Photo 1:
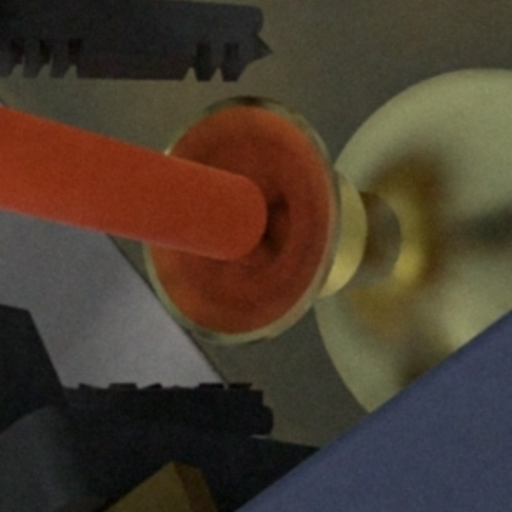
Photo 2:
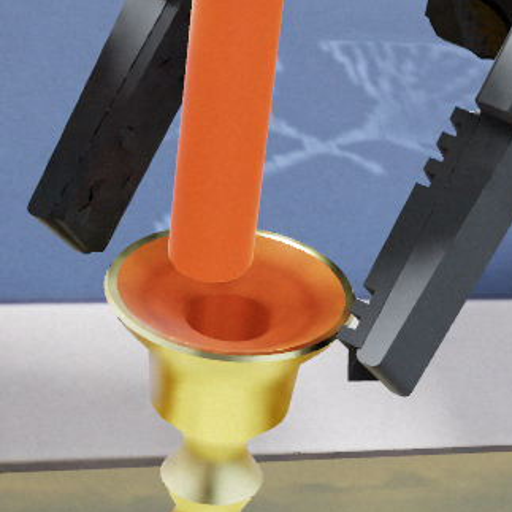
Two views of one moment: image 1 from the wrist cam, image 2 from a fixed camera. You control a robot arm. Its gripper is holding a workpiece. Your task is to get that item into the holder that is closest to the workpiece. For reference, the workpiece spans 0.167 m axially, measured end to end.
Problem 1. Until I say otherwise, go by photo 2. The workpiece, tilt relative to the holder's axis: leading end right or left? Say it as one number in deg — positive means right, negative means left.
0

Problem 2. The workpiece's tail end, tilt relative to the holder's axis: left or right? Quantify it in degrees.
0°

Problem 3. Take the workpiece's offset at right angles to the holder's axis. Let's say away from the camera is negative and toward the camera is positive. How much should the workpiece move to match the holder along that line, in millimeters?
-3.5 mm

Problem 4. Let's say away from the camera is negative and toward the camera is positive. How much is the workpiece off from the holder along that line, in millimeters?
+3.5 mm

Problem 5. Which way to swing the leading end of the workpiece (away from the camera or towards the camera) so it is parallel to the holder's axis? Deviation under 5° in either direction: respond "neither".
neither

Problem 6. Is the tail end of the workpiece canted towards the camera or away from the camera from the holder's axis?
Towards
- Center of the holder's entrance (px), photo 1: (234, 218)
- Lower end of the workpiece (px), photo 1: (234, 218)
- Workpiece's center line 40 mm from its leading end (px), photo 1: (44, 168)
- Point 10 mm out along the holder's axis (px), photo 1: (190, 210)
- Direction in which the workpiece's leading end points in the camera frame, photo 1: [0.61, 0.27, 0.74]
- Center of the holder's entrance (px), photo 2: (231, 287)
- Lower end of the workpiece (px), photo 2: (209, 260)
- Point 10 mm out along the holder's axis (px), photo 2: (238, 226)
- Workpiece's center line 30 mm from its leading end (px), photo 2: (230, 72)
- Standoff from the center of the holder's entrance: 0.0062 m
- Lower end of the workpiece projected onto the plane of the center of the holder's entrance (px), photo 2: (205, 298)
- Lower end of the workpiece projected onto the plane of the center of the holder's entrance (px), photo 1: (261, 223)

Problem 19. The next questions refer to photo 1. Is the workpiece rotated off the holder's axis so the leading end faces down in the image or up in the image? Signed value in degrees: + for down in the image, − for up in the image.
3

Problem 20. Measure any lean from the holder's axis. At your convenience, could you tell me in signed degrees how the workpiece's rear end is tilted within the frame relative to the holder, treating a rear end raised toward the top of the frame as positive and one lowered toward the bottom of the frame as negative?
+3°
